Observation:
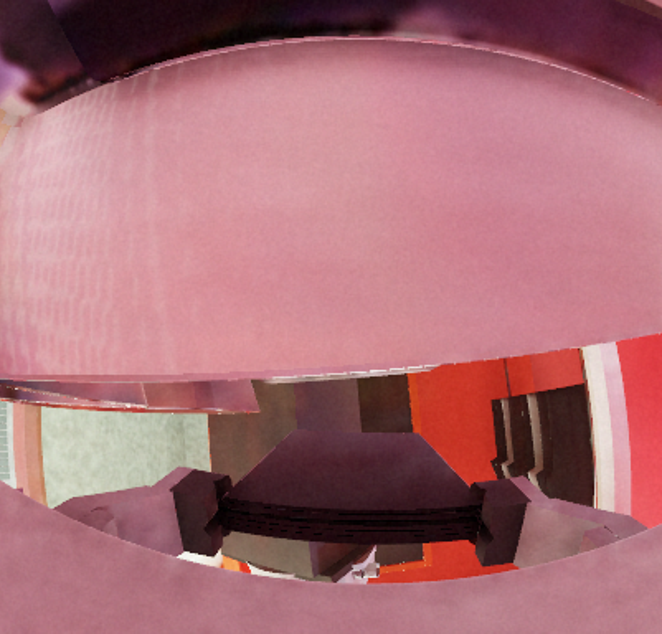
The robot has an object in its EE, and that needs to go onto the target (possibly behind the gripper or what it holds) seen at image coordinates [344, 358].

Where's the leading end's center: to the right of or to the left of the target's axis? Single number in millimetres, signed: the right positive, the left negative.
+0.6

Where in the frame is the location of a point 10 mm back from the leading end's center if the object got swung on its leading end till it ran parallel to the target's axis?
[357, 483]

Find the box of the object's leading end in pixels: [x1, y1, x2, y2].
[211, 428, 491, 505]

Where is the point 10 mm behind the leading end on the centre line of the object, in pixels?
[354, 482]

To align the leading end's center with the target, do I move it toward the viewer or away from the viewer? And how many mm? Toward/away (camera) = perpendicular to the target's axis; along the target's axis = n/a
Can't tell exactly from this view: somewhere between 17.0 mm toward and 2.0 mm toward. I'd look again from closer, or from another side.

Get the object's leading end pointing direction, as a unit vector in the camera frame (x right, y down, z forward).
[0.03, -0.99, 0.14]

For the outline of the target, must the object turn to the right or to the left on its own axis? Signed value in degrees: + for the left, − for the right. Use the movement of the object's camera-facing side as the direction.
-1

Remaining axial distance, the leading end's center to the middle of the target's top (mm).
35.8 mm

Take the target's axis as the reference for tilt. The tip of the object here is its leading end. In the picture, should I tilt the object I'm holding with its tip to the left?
Yes

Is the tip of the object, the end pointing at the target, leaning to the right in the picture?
Yes

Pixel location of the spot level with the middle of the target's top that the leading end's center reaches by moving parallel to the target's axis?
[346, 361]

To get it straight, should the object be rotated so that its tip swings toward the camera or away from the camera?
Away from the camera

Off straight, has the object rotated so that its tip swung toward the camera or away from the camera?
Toward the camera

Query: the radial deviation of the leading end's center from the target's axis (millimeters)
6.4 mm
